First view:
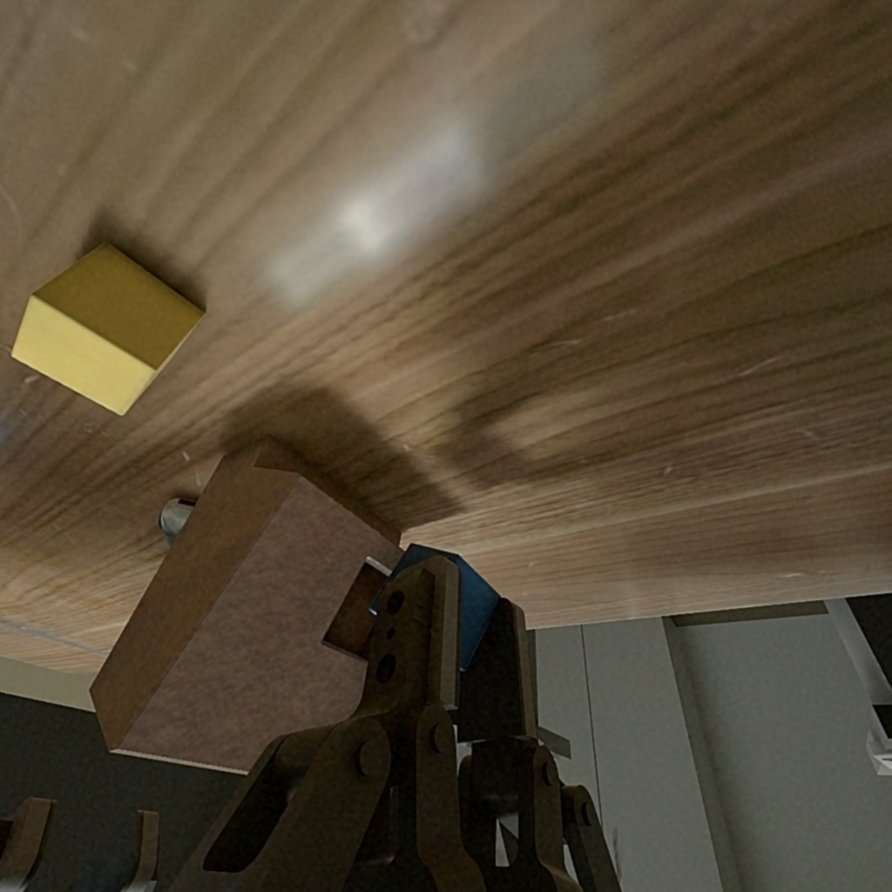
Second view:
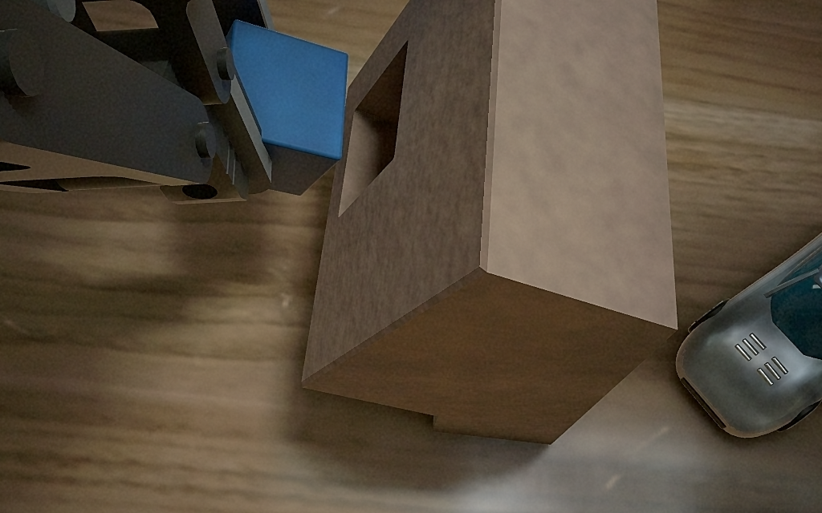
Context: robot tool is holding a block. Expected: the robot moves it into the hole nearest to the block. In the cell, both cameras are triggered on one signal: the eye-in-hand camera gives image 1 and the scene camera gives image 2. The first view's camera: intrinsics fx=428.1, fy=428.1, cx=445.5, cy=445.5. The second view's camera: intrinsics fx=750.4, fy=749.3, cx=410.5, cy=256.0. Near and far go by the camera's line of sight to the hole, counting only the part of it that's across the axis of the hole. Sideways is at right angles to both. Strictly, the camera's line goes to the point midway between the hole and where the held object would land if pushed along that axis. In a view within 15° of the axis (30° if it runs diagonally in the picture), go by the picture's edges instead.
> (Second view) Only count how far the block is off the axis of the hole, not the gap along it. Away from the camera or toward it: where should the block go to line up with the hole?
Toward it
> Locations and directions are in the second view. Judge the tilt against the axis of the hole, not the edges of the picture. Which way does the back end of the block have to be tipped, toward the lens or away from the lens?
Away from the lens
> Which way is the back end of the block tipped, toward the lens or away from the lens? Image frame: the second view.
Toward the lens
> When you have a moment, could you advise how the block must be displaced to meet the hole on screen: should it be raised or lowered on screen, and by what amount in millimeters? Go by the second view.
Raised, 2.7 mm
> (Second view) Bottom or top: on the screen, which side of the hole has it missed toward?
bottom
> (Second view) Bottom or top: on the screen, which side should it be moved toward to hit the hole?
top
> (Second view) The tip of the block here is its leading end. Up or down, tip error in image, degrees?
Up 5°
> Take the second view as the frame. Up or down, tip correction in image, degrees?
Down 5°
